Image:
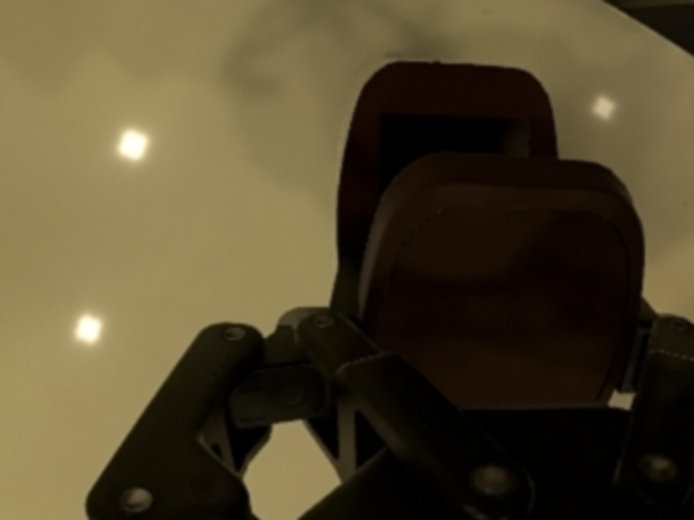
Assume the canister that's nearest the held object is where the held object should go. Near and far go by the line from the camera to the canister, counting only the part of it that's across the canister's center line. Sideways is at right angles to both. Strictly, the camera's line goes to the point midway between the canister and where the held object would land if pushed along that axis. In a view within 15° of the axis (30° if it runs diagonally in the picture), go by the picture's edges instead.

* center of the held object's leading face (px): (492, 334)
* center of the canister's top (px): (450, 226)
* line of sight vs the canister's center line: 21°
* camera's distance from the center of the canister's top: 16.1 cm
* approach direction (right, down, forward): [-0.07, -0.35, 0.94]
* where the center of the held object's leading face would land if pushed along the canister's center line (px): (471, 293)
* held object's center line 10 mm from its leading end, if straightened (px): (502, 353)
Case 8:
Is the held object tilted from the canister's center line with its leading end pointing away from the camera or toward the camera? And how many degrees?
toward, 6°
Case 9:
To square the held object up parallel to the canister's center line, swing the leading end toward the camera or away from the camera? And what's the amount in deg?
away, 6°
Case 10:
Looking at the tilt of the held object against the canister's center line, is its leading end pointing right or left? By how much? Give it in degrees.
right, 10°
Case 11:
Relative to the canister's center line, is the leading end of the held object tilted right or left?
right
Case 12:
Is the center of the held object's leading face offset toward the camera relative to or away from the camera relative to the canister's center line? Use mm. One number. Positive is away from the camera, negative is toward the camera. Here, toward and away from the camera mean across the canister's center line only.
22
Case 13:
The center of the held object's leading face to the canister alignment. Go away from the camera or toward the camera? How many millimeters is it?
toward, 22 mm
